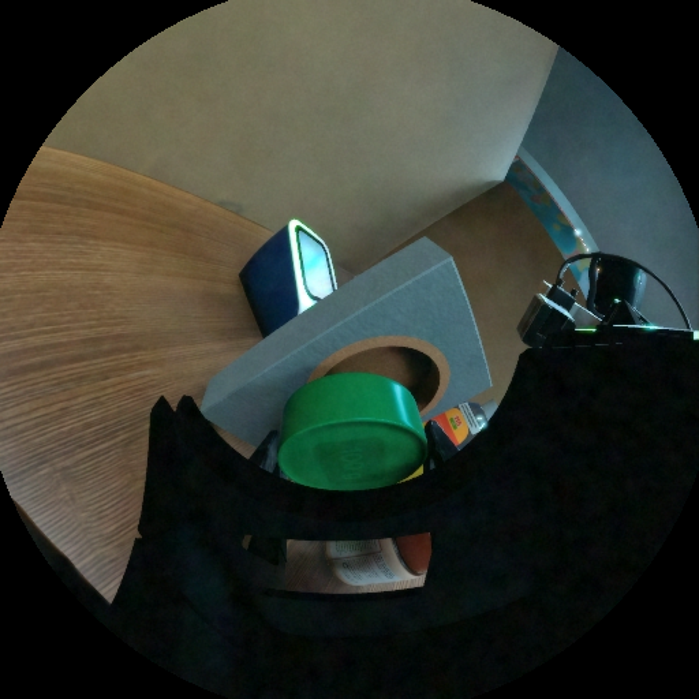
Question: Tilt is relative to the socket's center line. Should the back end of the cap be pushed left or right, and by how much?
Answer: Right, 2.7°

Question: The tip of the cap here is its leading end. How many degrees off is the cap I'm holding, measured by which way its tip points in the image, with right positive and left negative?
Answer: 2.7°

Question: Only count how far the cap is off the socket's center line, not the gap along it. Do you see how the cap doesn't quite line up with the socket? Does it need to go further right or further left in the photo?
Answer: It needs to go further right.

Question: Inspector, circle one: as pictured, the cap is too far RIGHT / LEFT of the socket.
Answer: Left

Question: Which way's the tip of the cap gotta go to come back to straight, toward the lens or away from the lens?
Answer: Toward
